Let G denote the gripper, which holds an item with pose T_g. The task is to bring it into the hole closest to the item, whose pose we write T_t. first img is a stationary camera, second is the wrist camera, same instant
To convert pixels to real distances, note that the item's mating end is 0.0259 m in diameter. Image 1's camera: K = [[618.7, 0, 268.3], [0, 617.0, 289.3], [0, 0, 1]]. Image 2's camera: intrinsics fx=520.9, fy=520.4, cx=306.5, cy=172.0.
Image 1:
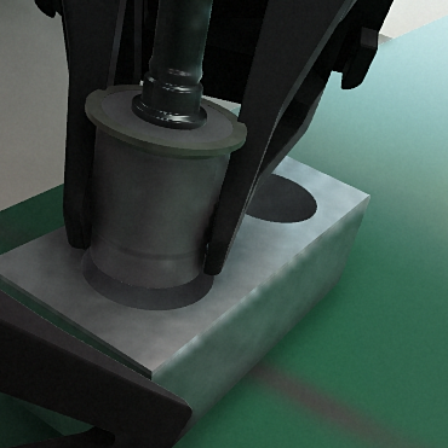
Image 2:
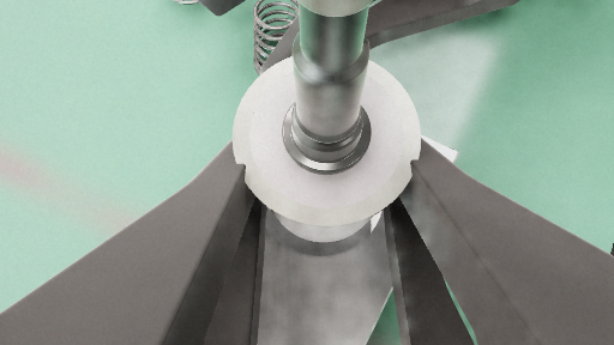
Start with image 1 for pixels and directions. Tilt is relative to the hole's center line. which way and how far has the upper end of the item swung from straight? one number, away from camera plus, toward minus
+2.4°

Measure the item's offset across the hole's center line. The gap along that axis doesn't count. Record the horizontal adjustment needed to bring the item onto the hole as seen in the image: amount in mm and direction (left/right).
1 mm right
